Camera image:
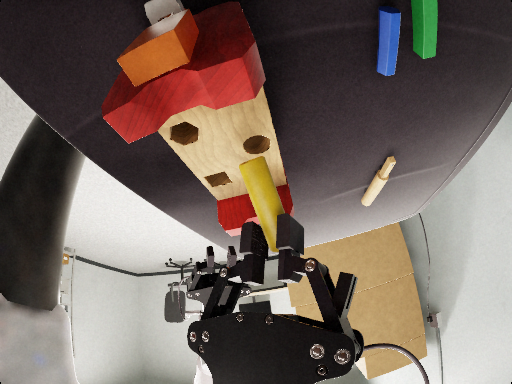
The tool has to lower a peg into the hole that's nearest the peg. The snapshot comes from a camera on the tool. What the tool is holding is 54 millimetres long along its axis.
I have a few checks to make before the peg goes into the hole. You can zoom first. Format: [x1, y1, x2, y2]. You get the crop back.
[200, 100, 340, 240]
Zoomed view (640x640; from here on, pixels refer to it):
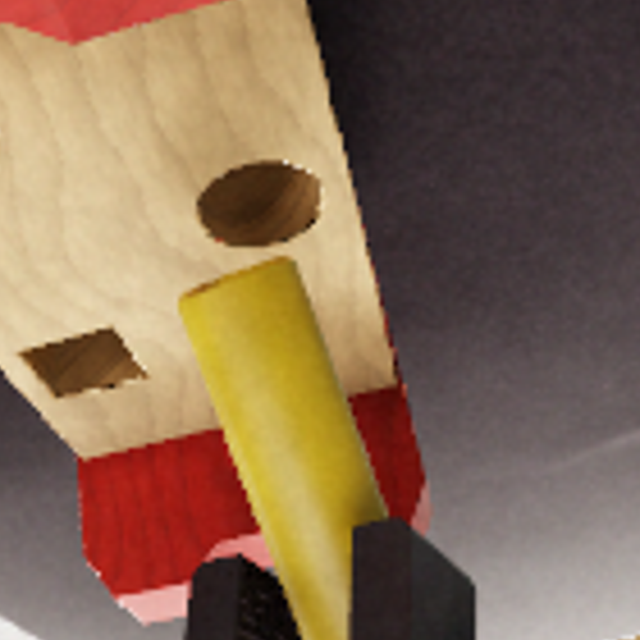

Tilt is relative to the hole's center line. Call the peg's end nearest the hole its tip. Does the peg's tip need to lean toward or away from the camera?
It needs to lean away from the camera.

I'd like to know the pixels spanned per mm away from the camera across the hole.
5.1

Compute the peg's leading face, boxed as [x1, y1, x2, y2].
[173, 252, 292, 297]

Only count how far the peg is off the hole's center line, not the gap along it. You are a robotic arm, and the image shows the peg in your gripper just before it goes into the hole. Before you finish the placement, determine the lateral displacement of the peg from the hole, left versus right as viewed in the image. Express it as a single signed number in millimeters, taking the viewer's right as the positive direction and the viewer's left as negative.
-4.8 mm

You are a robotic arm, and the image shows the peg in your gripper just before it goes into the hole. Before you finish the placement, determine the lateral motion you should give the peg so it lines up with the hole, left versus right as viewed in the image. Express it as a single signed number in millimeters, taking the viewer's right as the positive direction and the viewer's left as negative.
+4.8 mm

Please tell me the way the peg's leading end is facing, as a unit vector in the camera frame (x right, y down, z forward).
[-0.35, -0.93, -0.10]

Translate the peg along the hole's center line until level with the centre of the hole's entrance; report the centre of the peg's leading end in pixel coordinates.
(222, 212)

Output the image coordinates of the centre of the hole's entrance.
(260, 206)

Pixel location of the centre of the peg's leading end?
(232, 274)

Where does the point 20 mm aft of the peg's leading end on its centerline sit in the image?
(289, 427)

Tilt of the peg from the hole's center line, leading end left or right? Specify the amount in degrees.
11° left

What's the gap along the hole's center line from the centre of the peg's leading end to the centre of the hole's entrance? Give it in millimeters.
10.2 mm
